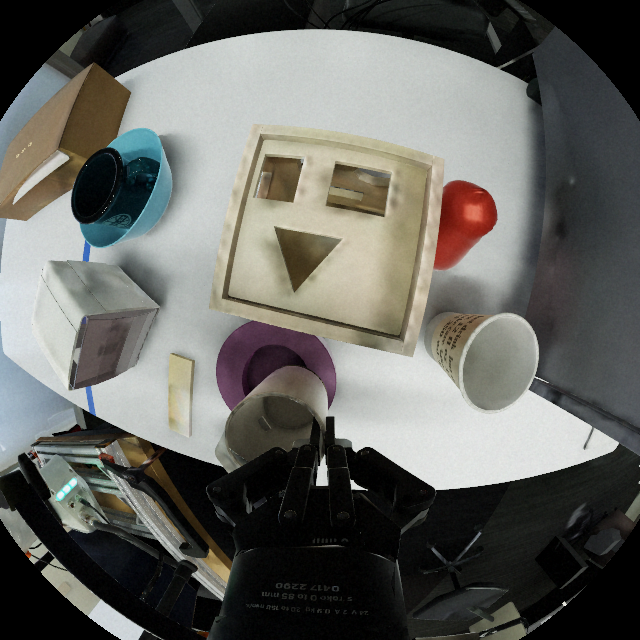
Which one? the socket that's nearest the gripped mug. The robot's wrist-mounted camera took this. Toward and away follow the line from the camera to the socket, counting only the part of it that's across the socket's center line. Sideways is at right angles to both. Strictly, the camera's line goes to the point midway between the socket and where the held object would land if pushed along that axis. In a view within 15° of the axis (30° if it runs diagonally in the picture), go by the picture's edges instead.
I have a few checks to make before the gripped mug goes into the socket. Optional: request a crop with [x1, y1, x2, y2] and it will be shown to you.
[220, 300, 400, 480]
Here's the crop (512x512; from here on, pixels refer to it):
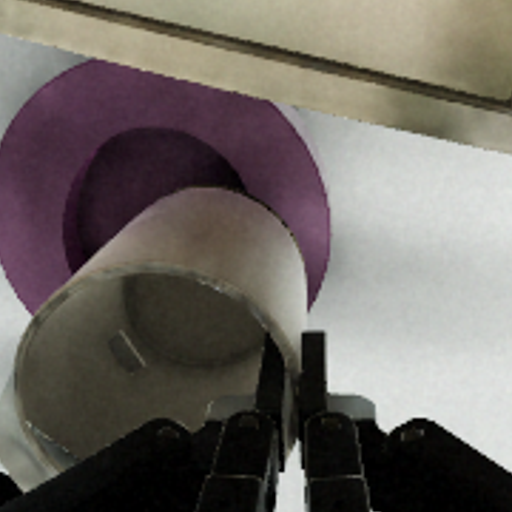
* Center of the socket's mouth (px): (150, 230)
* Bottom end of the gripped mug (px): (204, 283)
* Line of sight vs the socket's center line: 24.3 degrees
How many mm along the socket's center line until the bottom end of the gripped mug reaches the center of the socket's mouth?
Hard to tell at this size: probably 0 to 31 mm. A closer look would help.
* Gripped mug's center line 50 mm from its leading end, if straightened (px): (180, 342)
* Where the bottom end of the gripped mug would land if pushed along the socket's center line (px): (207, 278)
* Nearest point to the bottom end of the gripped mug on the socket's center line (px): (147, 235)
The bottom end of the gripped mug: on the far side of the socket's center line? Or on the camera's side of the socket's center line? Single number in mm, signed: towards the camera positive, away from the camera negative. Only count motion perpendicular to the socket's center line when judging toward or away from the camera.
-6.8
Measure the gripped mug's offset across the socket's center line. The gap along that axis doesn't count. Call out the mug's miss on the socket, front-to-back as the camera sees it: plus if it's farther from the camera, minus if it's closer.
+6.8 mm
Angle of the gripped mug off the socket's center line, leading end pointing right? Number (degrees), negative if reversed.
2.6
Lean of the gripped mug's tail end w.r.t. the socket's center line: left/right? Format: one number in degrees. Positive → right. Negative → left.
-2.6
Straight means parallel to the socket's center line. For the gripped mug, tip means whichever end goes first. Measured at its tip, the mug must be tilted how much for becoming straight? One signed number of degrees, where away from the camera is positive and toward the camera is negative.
-5.0°
